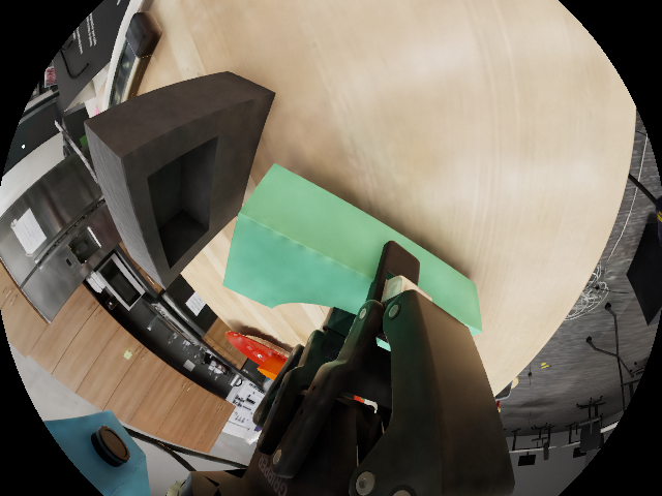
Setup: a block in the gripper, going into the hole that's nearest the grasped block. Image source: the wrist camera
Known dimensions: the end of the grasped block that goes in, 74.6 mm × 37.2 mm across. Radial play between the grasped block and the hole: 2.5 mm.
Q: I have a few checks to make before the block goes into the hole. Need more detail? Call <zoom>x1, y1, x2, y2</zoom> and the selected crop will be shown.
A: <zoom>50, 10, 400, 360</zoom>
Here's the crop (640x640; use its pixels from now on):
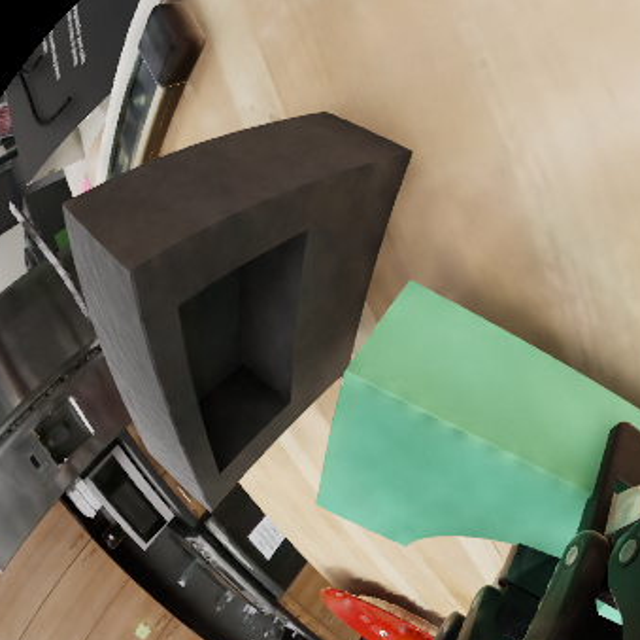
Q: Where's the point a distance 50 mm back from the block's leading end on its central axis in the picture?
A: [497, 479]
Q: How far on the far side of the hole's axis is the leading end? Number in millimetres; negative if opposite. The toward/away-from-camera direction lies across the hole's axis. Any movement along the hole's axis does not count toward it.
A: 5
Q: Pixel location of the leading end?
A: [350, 407]
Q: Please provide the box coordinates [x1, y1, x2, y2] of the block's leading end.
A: [313, 278, 410, 505]
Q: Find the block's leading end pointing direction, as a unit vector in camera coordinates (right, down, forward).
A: [-0.86, -0.44, -0.26]
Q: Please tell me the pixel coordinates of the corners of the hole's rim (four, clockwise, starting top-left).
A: [177, 305], [308, 229], [291, 401], [219, 475]
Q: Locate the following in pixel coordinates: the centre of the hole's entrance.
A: [249, 368]
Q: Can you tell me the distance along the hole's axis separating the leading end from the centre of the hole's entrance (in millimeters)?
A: 33 mm
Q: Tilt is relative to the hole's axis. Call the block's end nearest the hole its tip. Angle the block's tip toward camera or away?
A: away
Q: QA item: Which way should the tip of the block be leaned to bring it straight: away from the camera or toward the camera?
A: The tip should be leaned 8° away from the camera.
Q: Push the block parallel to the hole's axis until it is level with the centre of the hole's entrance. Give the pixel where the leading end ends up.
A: [272, 348]
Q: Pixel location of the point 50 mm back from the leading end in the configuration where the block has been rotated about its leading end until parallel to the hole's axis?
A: [490, 502]
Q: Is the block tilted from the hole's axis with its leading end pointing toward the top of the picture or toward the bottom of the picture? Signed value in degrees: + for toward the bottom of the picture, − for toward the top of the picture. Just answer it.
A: 9
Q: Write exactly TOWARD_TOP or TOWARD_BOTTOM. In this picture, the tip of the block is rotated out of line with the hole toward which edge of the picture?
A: TOWARD_BOTTOM
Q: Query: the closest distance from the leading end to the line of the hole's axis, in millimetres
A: 10 mm
